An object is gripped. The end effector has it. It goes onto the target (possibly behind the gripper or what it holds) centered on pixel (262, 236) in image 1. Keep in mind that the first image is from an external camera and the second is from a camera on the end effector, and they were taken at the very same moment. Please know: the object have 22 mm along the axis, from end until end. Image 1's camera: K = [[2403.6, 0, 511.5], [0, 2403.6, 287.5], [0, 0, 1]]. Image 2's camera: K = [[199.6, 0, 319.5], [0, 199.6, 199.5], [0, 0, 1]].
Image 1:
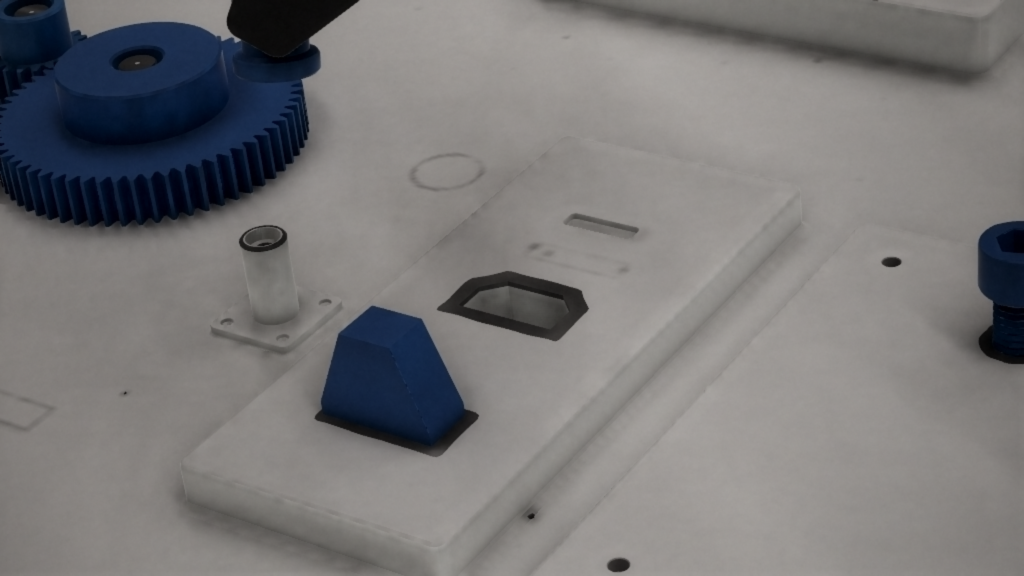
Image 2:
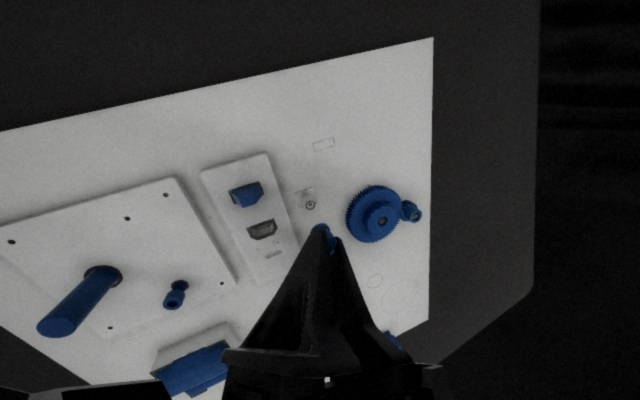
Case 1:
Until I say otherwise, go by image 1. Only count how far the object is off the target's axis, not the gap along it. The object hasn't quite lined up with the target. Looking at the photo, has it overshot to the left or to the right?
It has overshot to the right.

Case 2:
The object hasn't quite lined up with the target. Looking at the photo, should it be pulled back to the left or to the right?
It should be pulled back to the left.

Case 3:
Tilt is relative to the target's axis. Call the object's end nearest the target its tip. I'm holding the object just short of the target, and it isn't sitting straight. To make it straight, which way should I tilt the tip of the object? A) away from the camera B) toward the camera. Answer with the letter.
A

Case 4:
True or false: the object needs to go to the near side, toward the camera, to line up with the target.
True

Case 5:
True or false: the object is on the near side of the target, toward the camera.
False

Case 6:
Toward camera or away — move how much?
2.9 mm toward the camera.

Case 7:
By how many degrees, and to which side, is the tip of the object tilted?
5.5° to the left

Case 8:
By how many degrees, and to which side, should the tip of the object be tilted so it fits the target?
5.5° to the right

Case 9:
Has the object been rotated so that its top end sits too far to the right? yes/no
yes
